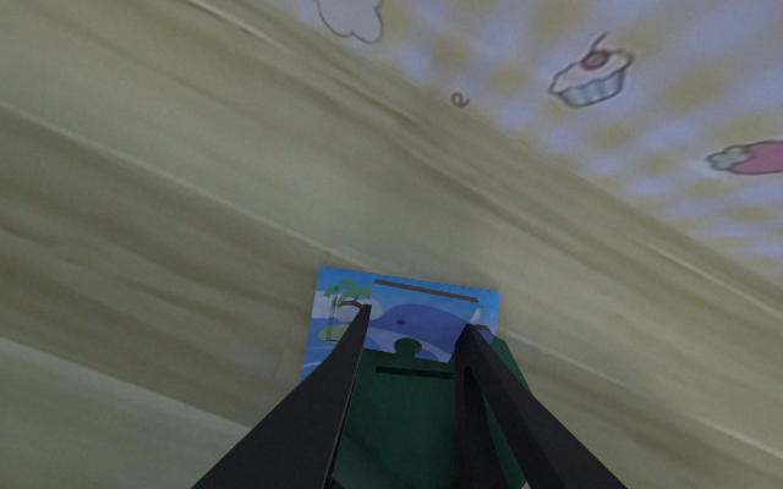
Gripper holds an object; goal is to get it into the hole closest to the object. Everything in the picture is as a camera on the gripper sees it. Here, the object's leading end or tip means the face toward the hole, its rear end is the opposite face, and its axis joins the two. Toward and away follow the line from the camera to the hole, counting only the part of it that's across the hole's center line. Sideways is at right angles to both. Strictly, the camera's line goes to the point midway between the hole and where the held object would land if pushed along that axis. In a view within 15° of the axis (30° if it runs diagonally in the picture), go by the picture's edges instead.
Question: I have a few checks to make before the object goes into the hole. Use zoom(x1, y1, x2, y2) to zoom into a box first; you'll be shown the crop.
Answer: zoom(250, 119, 620, 489)
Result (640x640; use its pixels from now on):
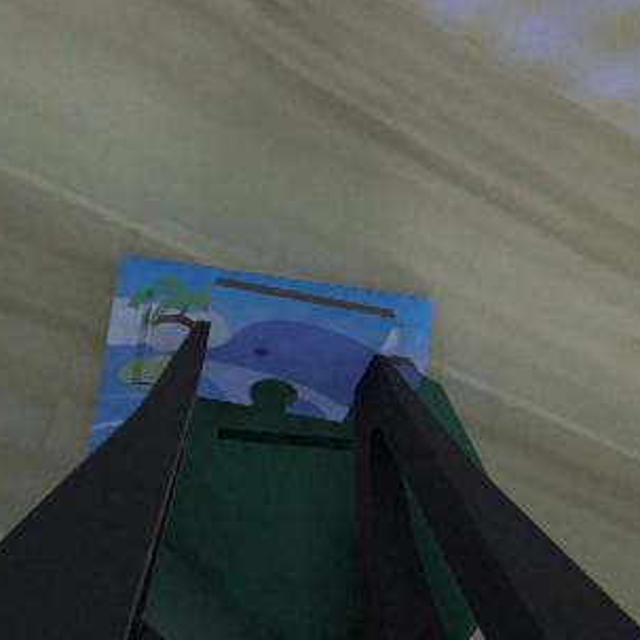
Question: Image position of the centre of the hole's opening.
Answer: [334, 443]
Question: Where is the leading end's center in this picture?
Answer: [268, 404]
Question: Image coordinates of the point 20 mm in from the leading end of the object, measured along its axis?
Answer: [285, 355]
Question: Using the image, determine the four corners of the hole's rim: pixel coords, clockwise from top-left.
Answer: [218, 427], [440, 447], [445, 459], [218, 439]
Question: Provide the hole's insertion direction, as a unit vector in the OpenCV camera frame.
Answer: [-0.21, 0.85, 0.49]
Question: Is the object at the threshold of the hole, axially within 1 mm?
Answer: no
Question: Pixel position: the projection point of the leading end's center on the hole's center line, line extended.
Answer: [347, 419]
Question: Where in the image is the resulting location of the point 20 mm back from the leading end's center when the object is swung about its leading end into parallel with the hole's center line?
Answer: [287, 351]
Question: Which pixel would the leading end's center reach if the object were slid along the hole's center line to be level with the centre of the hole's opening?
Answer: [258, 429]
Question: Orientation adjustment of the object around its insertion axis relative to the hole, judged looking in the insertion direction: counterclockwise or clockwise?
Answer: counterclockwise
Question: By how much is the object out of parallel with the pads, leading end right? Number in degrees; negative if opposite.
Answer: 0
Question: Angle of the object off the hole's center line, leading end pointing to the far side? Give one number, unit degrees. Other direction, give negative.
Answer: 4
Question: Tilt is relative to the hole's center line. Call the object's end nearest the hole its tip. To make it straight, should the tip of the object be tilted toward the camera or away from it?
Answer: The tip should be tilted 4° toward the camera.
